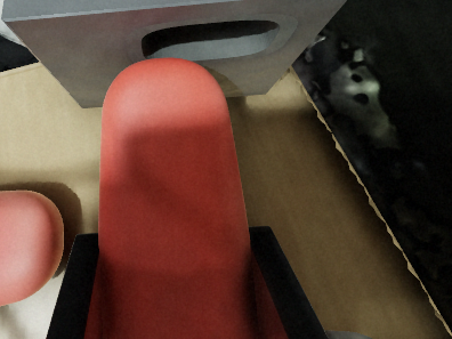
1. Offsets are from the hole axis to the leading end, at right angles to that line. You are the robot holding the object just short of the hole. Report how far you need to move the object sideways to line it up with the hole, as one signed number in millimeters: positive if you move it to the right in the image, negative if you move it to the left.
+13.8 mm

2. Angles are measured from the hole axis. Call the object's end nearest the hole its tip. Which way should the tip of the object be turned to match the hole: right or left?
Left

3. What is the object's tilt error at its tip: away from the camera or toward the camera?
The tip is off by 18° toward the camera.
